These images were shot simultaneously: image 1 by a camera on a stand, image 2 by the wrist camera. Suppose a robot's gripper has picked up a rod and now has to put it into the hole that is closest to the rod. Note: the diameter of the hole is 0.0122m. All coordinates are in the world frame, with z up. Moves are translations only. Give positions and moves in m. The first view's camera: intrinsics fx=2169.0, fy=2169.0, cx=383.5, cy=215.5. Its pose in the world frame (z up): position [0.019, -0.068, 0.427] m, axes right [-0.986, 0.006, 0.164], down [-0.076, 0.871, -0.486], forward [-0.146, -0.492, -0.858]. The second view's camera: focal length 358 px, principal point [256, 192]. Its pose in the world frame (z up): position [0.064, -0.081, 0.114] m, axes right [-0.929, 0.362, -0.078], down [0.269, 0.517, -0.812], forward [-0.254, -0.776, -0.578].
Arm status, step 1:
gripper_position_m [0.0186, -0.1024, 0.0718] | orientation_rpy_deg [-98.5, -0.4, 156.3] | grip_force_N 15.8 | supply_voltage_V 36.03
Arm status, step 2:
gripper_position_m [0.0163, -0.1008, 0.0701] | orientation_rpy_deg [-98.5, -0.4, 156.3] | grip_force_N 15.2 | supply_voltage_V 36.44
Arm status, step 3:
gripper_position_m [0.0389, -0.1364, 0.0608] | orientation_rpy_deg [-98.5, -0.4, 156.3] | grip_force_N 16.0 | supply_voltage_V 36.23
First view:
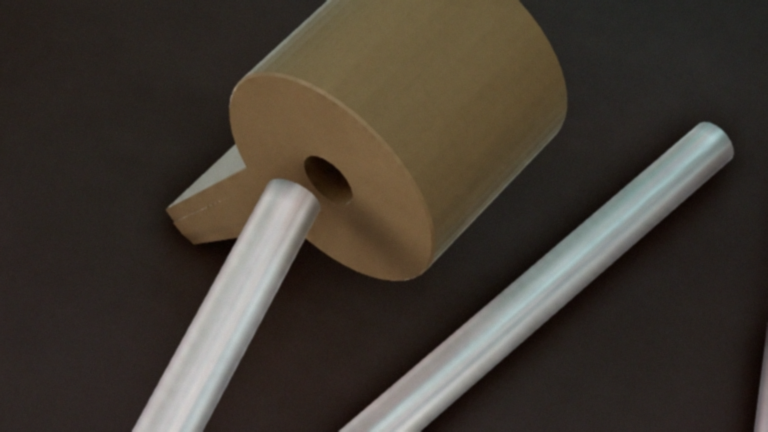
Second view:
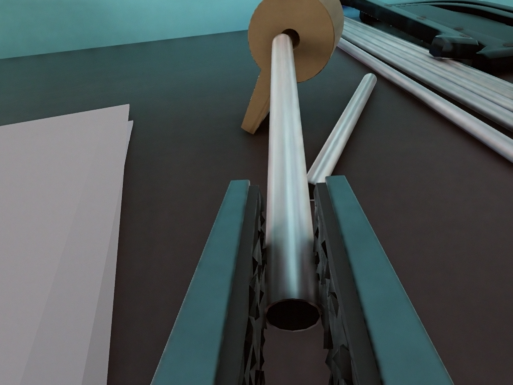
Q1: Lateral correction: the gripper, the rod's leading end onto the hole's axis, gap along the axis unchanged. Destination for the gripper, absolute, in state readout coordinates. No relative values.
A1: [0.0368, -0.1347, 0.0615]
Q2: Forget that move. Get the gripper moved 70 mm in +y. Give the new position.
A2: [0.0389, -0.0664, 0.0608]
